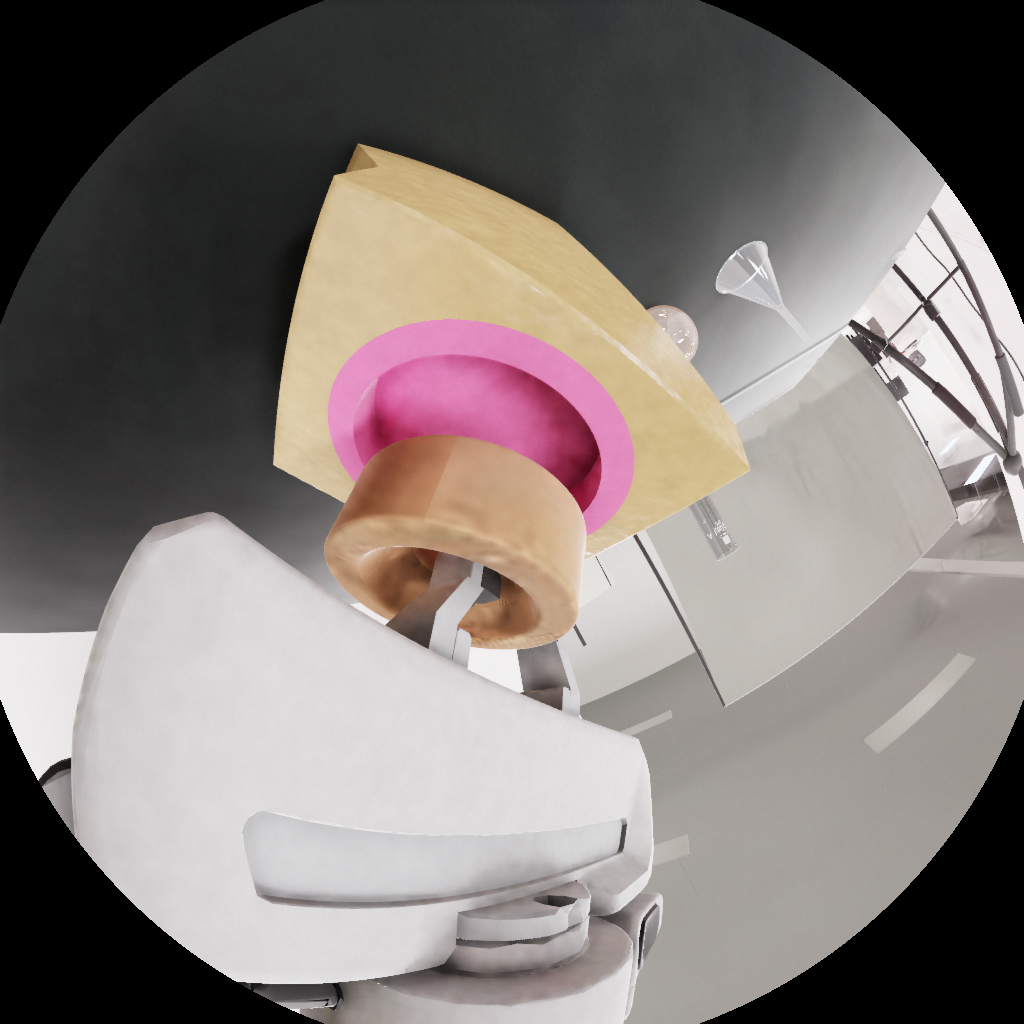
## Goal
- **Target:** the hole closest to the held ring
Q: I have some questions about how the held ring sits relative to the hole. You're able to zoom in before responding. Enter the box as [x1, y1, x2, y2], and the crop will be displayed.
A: [240, 250, 750, 760]
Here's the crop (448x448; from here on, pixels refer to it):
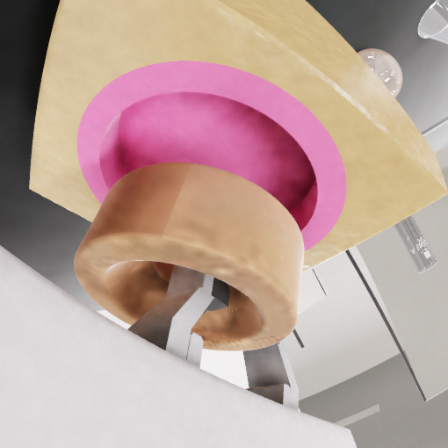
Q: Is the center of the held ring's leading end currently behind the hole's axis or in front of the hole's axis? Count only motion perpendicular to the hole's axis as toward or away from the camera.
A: behind
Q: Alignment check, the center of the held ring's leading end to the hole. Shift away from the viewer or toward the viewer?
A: toward
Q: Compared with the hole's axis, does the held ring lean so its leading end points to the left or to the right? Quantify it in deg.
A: right, 1°
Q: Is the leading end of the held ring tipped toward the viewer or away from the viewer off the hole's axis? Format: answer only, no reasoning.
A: away
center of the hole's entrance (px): [202, 191]
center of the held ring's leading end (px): [200, 241]
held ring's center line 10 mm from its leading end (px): [193, 262]
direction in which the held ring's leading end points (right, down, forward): [0.17, -0.76, 0.63]
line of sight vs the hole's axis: 49°
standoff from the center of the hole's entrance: 12.9 mm
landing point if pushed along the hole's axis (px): [207, 216]
